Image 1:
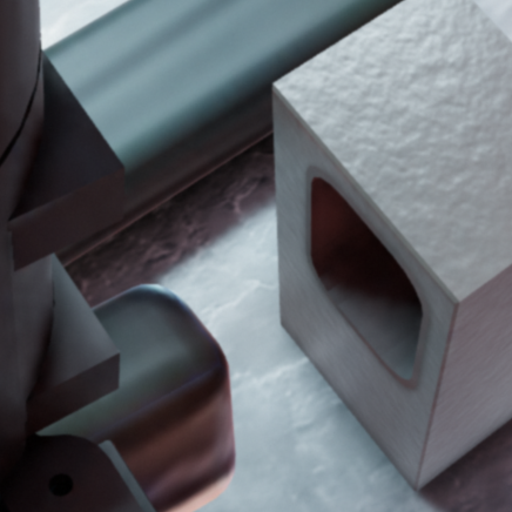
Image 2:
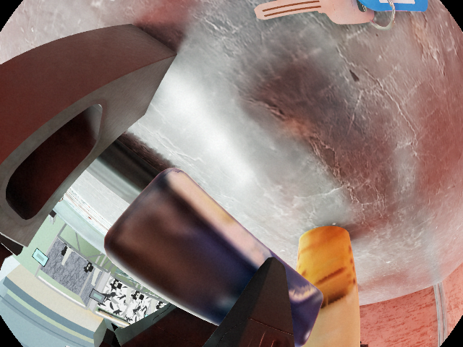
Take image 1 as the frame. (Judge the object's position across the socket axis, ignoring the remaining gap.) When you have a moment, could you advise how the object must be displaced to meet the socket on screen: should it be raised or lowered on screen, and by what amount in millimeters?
Lowered, 2.2 mm
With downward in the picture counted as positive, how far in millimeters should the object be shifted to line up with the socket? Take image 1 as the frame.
+2.2 mm
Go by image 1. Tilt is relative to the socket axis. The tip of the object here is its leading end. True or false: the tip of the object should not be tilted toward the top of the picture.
False
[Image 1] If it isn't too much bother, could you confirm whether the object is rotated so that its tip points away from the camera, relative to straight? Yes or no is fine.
Yes
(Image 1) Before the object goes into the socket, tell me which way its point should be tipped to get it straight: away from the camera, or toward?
Toward
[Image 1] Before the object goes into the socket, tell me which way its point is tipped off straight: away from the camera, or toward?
Away
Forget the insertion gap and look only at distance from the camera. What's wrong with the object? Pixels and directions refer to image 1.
Too far from the camera.
